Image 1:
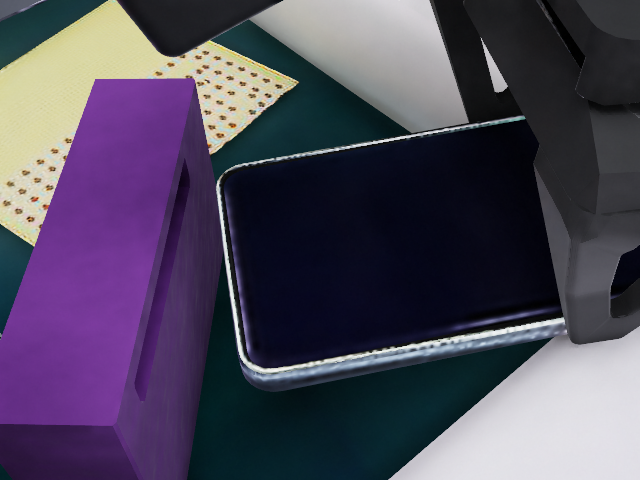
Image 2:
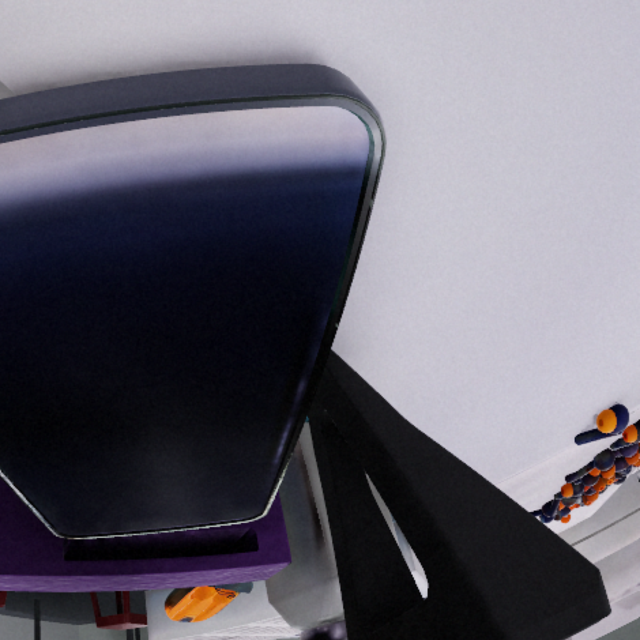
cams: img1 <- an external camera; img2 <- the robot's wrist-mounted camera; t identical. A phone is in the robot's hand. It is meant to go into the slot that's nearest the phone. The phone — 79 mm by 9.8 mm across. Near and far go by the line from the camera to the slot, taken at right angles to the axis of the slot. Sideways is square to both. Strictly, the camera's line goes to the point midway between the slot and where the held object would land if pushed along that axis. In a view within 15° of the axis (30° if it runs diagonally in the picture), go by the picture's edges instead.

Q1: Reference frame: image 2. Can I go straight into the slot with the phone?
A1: No. Swing the phone's tail end 10° to the right and 8° further from the camera, pivoting on its leading end. Shift the phone 5.3 mm to the right and 2.7 mm nearer to the camera. Then guide it straight in.
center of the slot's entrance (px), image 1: (166, 269)
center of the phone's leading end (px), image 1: (227, 272)
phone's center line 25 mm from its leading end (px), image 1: (313, 256)
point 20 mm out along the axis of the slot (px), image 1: (237, 270)
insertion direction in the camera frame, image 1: [-1.00, 0.00, 0.06]
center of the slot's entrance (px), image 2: (163, 545)
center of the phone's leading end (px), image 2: (160, 521)
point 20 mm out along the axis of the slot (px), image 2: (172, 530)
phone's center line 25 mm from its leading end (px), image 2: (156, 500)
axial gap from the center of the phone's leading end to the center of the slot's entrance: 16.1 mm
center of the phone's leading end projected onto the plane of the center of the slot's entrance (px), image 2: (154, 533)
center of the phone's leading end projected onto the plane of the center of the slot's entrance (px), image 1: (171, 272)
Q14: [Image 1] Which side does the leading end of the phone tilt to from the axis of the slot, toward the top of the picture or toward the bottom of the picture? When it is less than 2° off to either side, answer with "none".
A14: down
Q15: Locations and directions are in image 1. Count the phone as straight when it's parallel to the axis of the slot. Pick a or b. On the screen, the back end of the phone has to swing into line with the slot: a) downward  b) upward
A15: a
